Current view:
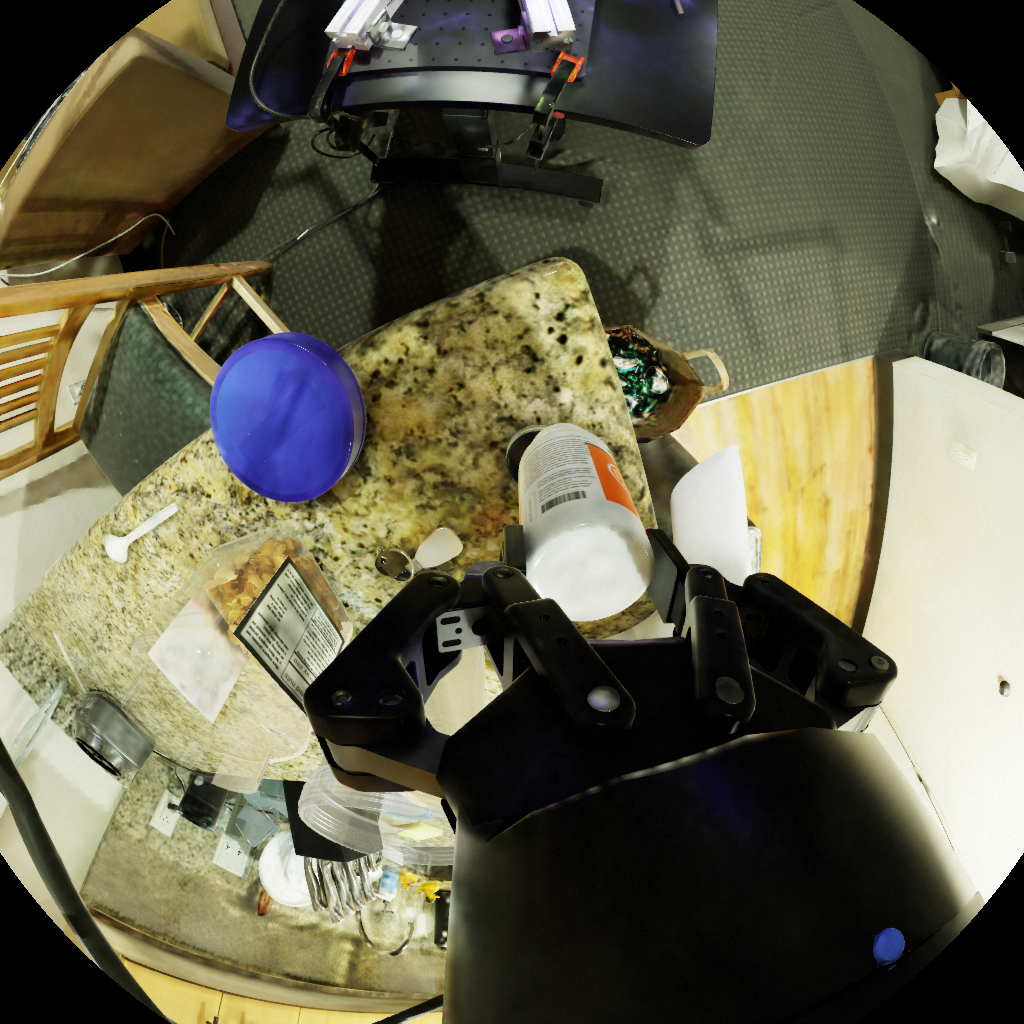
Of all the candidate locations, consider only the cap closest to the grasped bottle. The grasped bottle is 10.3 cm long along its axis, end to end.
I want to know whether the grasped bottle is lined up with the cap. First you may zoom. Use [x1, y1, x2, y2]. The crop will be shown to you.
[420, 400, 670, 650]
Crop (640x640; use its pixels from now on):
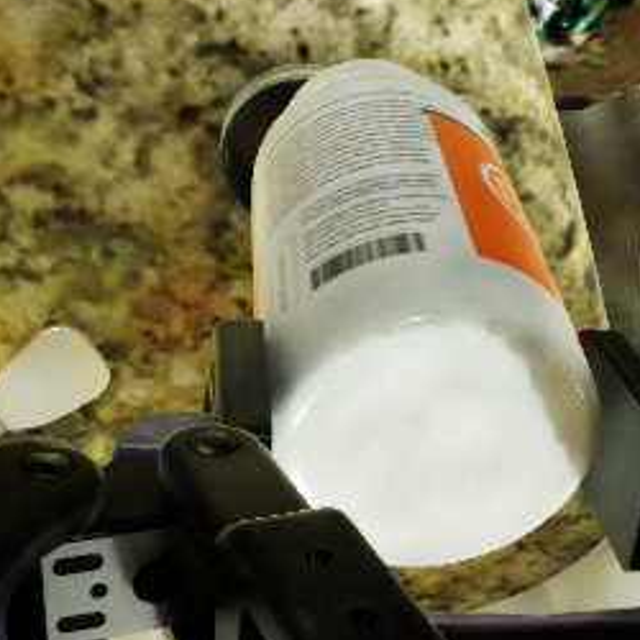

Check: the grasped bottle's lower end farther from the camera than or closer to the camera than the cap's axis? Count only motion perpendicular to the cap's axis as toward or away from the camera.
Closer

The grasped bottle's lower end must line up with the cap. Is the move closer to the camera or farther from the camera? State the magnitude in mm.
9.1 mm farther

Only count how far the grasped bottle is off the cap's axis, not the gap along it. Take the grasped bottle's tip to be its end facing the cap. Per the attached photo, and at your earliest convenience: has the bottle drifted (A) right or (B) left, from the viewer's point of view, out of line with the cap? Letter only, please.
A

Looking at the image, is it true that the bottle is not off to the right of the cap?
No

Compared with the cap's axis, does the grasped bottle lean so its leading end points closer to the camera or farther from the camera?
Closer

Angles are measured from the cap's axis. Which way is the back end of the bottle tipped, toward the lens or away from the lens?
Away from the lens

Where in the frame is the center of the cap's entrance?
(304, 158)

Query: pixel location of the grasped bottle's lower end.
(364, 136)

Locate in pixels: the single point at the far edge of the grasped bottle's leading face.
(376, 207)

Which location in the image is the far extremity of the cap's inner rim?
(317, 228)

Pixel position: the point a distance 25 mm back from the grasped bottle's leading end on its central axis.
(377, 190)

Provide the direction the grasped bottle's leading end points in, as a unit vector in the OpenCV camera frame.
[0.00, -0.56, 0.83]

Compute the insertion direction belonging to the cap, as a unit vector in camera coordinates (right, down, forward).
[0.02, -0.48, 0.88]

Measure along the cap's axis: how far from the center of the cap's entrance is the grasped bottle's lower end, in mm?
15.8 mm

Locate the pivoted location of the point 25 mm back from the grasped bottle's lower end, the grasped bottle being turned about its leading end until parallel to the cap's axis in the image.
(376, 180)

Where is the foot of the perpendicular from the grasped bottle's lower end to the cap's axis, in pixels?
(307, 184)

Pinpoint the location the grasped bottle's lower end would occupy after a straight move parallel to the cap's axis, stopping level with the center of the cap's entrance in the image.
(358, 112)
